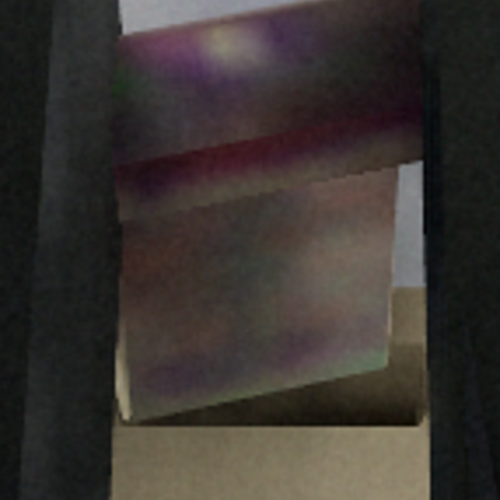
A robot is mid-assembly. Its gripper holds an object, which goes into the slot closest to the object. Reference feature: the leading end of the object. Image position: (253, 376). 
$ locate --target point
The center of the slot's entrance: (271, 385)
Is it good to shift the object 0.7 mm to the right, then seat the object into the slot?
No. Swing the object's rear end 2° toward the viewer, pivoting on its leading end. Twist it 14° clockwise, as seen from its rear end. Then make that move, and guide it straight in.
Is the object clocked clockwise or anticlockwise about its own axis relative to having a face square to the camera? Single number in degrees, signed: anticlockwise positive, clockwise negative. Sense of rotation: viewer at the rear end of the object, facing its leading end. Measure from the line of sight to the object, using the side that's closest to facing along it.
13
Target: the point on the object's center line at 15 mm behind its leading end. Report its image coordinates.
(250, 144)
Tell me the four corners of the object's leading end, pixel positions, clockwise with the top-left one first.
(114, 382), (377, 326), (390, 371), (125, 428)
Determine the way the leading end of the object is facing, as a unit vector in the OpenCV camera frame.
[-0.05, 0.58, 0.81]
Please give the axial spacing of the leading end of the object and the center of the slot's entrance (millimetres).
1.0
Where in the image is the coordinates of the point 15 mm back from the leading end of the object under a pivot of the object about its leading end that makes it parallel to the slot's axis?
(256, 160)
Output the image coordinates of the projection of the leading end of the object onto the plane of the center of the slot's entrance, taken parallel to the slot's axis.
(252, 389)
